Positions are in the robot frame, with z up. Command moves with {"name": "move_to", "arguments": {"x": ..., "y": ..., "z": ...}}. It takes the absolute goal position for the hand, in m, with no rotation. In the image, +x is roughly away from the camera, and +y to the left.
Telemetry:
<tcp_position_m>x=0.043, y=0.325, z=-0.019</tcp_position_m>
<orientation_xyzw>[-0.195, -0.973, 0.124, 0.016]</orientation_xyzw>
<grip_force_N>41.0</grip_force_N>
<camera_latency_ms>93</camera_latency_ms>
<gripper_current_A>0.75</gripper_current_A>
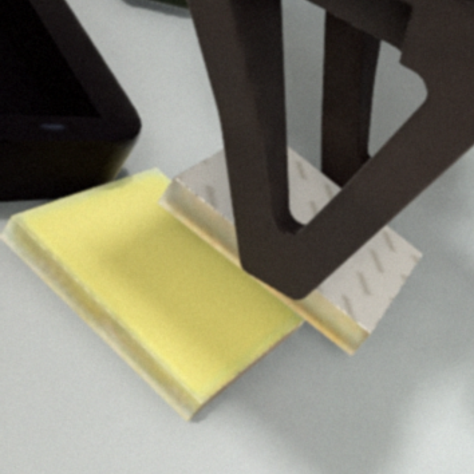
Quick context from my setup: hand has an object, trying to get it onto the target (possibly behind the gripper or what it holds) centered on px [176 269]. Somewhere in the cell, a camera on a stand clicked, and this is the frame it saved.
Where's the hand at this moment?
x=0.043, y=0.325, z=-0.019
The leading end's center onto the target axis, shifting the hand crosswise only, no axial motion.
{"name": "move_to", "arguments": {"x": 0.032, "y": 0.343, "z": -0.019}}
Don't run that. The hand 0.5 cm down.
{"name": "move_to", "arguments": {"x": 0.043, "y": 0.325, "z": -0.024}}
